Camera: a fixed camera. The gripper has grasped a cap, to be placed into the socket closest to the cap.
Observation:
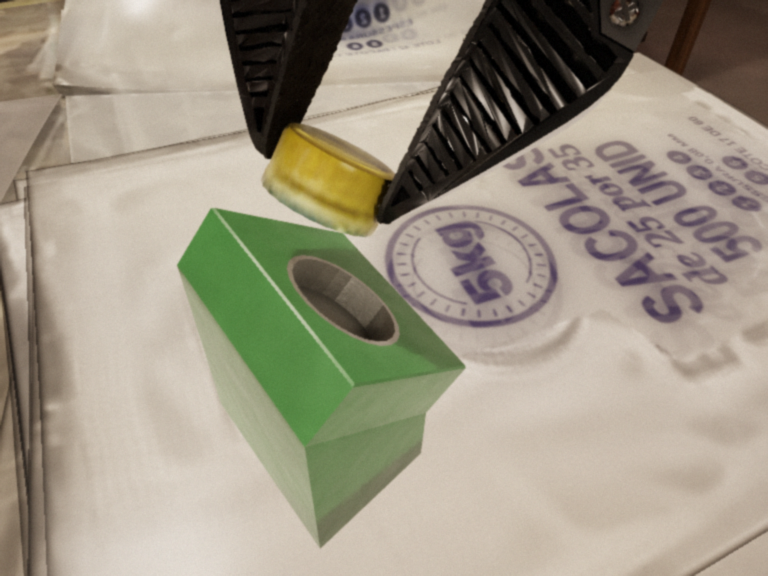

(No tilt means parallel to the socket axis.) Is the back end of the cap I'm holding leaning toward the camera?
No.
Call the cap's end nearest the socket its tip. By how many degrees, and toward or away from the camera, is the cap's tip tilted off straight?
1.6 degrees, toward the camera.
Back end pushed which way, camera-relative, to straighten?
Toward the camera.
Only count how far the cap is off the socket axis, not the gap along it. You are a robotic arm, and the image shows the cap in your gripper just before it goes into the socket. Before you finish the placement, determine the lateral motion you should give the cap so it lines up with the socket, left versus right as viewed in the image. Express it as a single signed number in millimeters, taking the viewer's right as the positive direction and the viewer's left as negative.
+17.3 mm
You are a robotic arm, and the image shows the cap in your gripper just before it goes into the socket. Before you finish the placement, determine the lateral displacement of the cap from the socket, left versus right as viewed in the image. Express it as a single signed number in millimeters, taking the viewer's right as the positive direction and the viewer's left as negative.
-17.3 mm
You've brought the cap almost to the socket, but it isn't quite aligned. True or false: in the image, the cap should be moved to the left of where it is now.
False
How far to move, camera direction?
1.4 mm toward the camera.
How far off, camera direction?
1.4 mm too far from the camera.
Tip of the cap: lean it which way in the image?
Left
